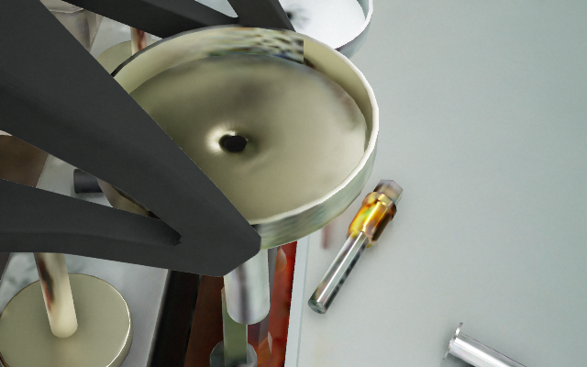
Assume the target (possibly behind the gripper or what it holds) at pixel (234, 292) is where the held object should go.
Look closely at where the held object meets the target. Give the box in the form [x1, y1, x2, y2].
[160, 197, 330, 367]
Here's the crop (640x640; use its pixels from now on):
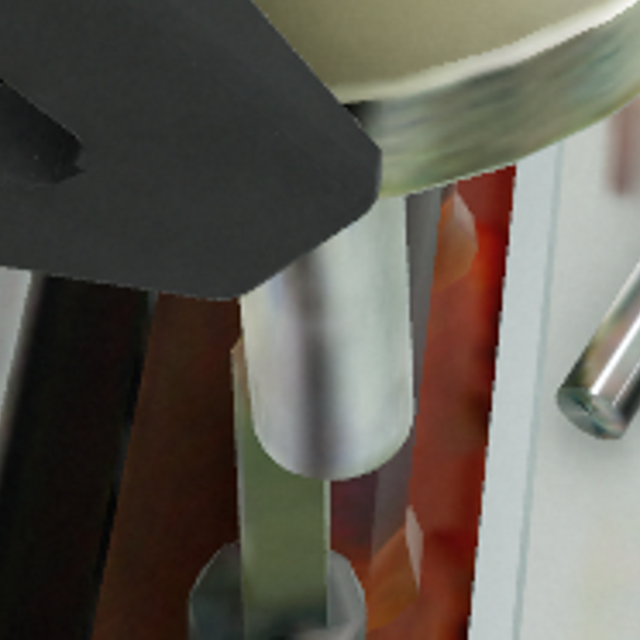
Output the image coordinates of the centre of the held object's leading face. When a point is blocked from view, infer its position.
(333, 411)
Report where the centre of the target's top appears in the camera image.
(281, 359)
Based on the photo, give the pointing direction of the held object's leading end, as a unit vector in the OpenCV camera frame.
[0.01, 0.67, 0.74]
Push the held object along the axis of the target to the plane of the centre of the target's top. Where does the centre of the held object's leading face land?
(328, 470)
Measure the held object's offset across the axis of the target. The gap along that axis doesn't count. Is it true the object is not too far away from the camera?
Yes
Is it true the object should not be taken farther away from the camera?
No
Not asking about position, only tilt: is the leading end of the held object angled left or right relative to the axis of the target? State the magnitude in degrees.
5 degrees right
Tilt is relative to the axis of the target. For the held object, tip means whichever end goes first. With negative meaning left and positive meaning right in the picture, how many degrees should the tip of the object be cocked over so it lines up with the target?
-5°
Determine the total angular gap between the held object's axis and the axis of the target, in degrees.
5
